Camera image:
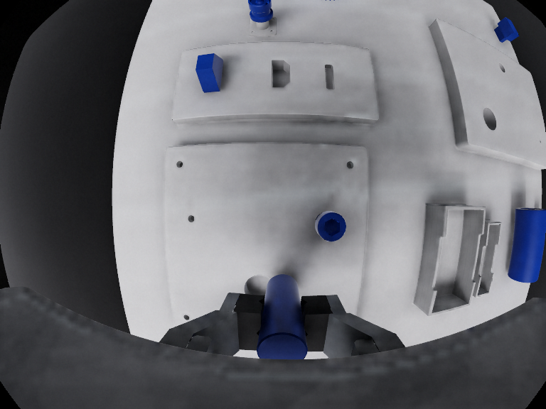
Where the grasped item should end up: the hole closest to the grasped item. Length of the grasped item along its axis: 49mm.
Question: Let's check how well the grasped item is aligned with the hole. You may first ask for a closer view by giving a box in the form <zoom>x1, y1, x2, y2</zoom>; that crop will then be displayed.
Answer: <zoom>220, 220, 380, 380</zoom>
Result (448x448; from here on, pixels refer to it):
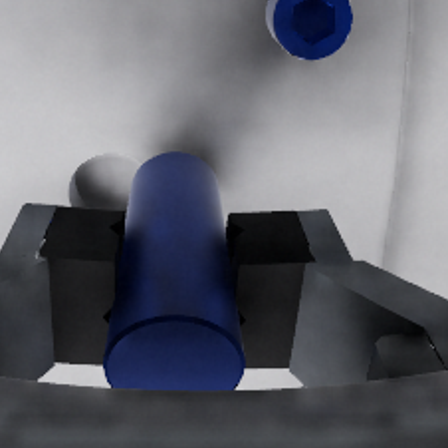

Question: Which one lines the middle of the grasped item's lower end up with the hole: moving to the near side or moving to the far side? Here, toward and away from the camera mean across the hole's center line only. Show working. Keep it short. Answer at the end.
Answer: Leading end at (174, 190), hole at (113, 195)
Gap along the axis ≈ 4.7 mm
Pushed straight in, it lands at (175, 181)
Its miss has a component of 22.5 px to the near side
Scale that way ≈ 4.72 px/mm
Offset = 22.5 / 4.72 = 4.8 mm
=> far side

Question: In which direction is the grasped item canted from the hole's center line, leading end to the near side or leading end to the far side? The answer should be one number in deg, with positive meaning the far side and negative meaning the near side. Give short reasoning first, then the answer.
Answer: Leading end at (174, 190)
30 mm back along its center line: (174, 281)
If it were straight, that would be at (173, 275)
The difference has a component of 6.0 px to the far side
At about 5.95 px/mm, that's 6.0 / 5.95 = 1.0 mm
Its rear end leans asin(1.0 / 30) = 2° that way, so its leading end points to the near side
=> -2

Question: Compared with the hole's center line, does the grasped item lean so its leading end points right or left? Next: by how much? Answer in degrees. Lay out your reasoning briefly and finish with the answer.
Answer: Leading end at (174, 190)
30 mm back along its center line: (174, 281)
If it were straight, that would be at (173, 275)
The difference has a component of 2.5 px right
At about 7.22 px/mm, that's 2.5 / 7.22 = 0.3 mm
Its rear end leans asin(0.3 / 30) = 1° that way, so its leading end points left
=> left, 1°
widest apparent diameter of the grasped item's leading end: 88 px
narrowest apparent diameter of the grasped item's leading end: 78 px
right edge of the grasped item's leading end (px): (218, 195)
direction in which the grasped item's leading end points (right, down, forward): [0.04, -0.08, 1.00]
